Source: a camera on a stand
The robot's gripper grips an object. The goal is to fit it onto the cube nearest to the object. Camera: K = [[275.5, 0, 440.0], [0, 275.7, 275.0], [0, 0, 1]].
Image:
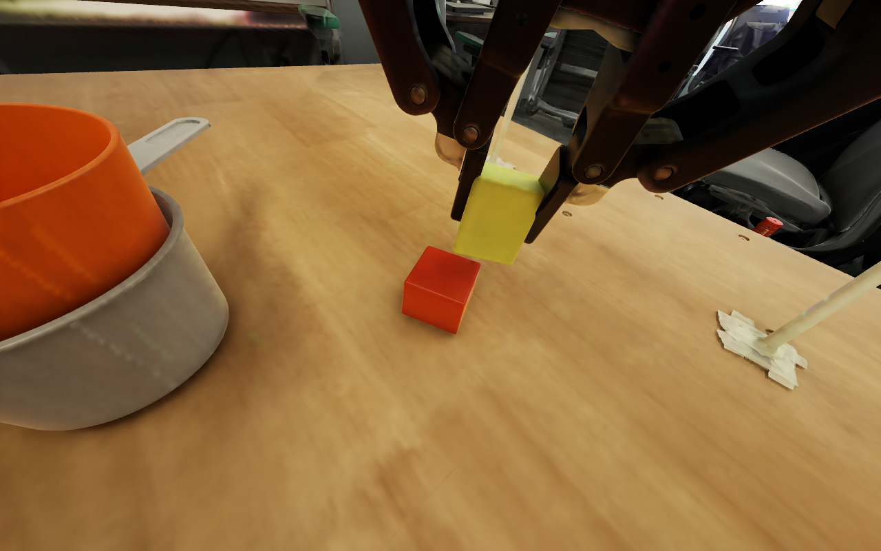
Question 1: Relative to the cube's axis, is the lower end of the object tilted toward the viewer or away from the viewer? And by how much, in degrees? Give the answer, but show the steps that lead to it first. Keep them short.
Lower end at (483, 245)
30 mm back along its center line: (507, 185)
If it were straight, that would be at (500, 190)
The difference has a component of 7.5 px away from the viewer
At about 1.16 px/mm, that's 7.5 / 1.16 = 6.5 mm
Its back end leans asin(6.5 / 30) = 13° that way, so its lower end points toward the viewer
Final answer: toward, 13 degrees
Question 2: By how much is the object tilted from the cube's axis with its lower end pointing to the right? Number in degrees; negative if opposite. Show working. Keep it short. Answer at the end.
Lower end at (483, 245)
30 mm back along its center line: (507, 185)
If it were straight, that would be at (500, 190)
The difference has a component of 6.0 px to the right
At about 2.42 px/mm, that's 6.0 / 2.42 = 2.5 mm
Its back end leans asin(2.5 / 30) = 5° that way, so its lower end points to the left
Final answer: -5
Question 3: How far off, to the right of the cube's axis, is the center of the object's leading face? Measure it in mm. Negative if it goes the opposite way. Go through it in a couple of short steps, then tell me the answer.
Lower end at (483, 245), cube at (444, 271)
Gap along the axis ≈ 18.8 mm
Pushed straight on, it lands at (475, 272)
Its miss has a component of 29.5 px to the right
Scale that way ≈ 1.88 px/mm
Offset = 29.5 / 1.88 = 15.7 mm
Final answer: 15.7
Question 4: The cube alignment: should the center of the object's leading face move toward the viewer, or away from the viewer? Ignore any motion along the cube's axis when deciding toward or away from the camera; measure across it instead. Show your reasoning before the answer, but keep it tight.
Lower end at (483, 245), cube at (444, 271)
Gap along the axis ≈ 18.8 mm
Pushed straight on, it lands at (475, 272)
Its miss has a component of 6.9 px away from the viewer
Scale that way ≈ 1.33 px/mm
Offset = 6.9 / 1.33 = 5.2 mm
Final answer: toward
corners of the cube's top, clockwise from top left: (427, 243), (482, 262), (465, 304), (403, 281)
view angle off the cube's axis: 44 degrees
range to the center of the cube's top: 14.5 cm
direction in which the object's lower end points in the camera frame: [-0.25, 0.79, 0.57]
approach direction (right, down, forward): [-0.12, 0.67, 0.73]
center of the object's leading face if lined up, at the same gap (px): (450, 244)
